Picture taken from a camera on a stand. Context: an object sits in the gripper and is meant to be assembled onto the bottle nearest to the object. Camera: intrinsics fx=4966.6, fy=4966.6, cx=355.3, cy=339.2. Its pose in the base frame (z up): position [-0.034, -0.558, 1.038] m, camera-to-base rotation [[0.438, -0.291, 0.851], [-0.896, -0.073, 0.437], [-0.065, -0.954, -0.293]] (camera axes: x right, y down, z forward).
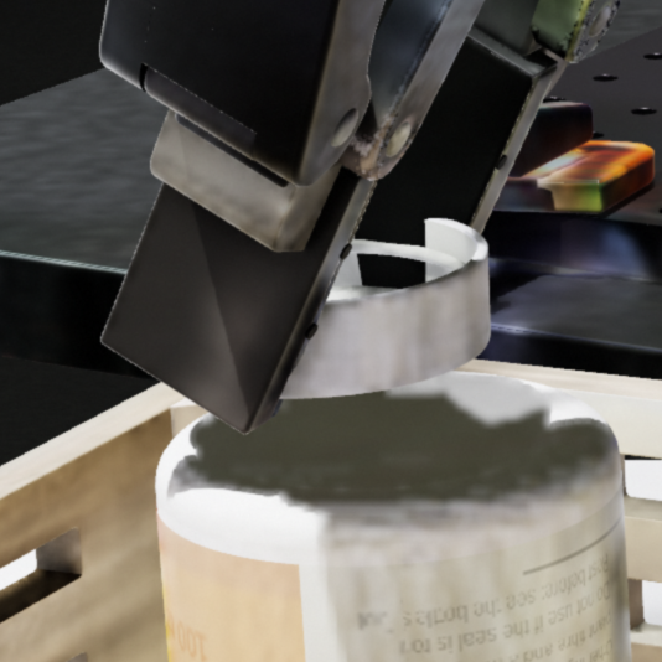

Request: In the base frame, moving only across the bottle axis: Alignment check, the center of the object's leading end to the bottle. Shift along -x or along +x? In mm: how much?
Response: +x, 2 mm
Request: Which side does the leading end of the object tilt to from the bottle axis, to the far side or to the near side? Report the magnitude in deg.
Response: 0°
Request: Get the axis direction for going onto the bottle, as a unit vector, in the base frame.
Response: [0.00, 0.00, -1.00]
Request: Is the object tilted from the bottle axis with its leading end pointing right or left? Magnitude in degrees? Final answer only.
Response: 0°
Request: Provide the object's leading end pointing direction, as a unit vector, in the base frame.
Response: [0.00, 0.00, -1.00]
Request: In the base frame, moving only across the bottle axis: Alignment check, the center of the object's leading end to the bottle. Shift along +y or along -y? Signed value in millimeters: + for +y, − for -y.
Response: -7
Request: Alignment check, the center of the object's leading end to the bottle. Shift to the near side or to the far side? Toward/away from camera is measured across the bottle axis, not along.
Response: near side
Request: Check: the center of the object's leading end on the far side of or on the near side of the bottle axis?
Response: far side
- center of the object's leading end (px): (324,348)
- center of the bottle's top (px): (385,431)
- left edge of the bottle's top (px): (166,446)
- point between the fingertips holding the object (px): (273,336)
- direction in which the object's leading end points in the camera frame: [0.07, 0.95, 0.29]
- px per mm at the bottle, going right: 8.4
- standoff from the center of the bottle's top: 10 mm
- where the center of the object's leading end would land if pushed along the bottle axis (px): (330,431)
